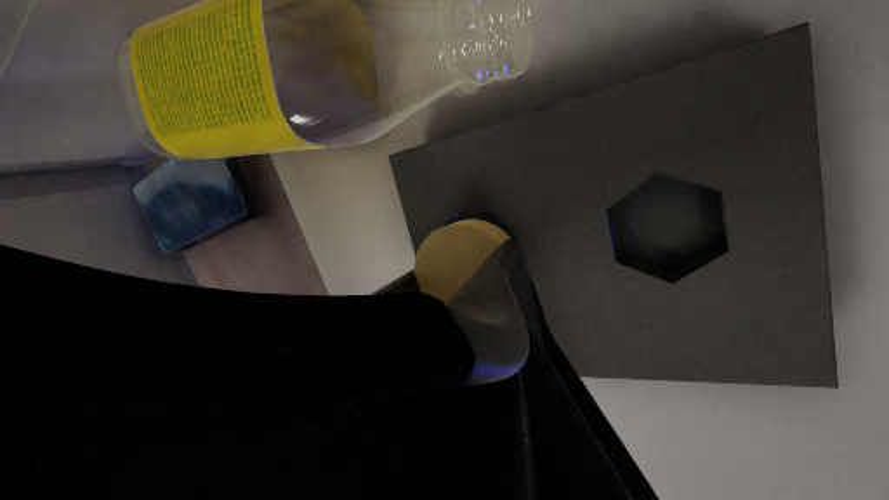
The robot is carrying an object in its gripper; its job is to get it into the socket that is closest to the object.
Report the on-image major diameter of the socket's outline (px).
91 px

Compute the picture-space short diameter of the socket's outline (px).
79 px

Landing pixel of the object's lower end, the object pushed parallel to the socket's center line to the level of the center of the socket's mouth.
(487, 256)

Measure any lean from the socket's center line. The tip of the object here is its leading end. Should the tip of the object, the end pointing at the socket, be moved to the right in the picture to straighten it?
Yes

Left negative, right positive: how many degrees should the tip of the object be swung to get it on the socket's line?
6.7°

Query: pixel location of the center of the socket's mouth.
(476, 254)

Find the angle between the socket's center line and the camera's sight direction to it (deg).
29.6°

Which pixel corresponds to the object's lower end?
(473, 266)

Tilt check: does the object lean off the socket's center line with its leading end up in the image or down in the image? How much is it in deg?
down, 6.8°

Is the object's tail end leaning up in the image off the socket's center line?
yes

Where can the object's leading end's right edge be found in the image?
(521, 273)

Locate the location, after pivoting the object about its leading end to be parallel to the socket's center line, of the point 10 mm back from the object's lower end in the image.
(460, 276)
